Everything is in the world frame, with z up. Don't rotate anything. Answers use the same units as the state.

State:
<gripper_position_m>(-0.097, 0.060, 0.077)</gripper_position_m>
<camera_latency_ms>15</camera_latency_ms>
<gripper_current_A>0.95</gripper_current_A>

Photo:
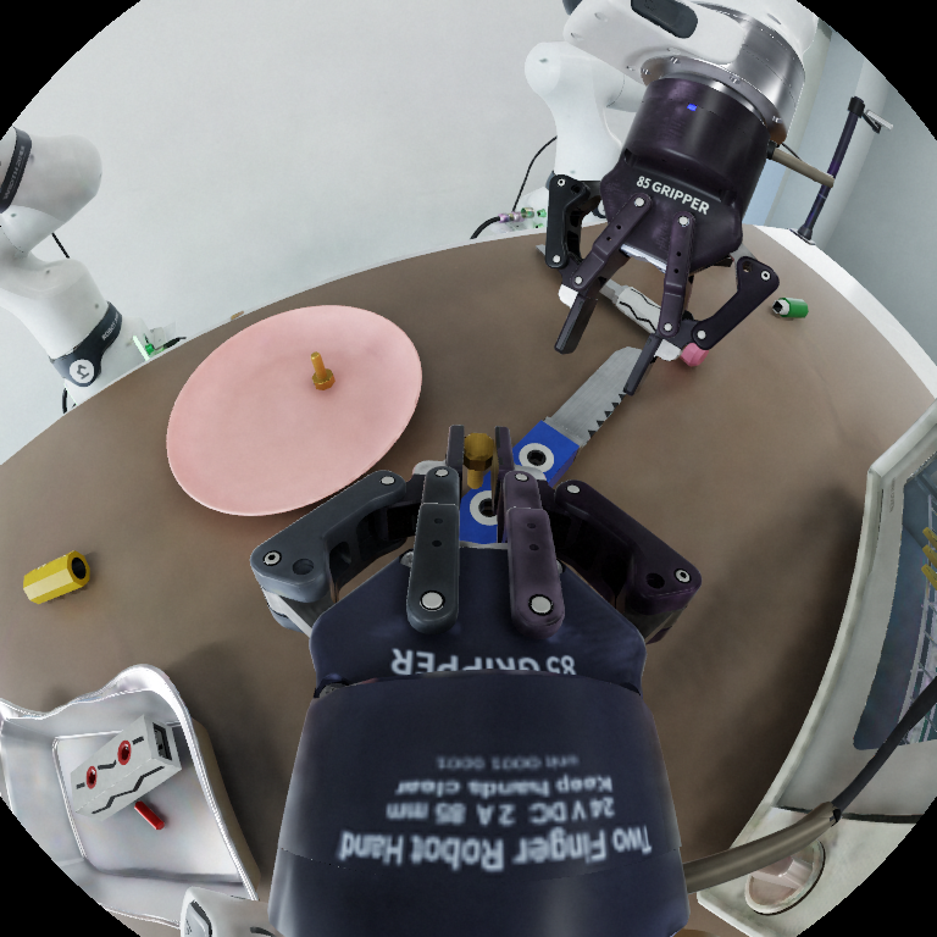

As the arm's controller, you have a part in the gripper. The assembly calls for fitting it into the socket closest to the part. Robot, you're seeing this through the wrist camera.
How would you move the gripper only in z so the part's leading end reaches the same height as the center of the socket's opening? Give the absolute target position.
(-0.097, 0.060, 0.058)
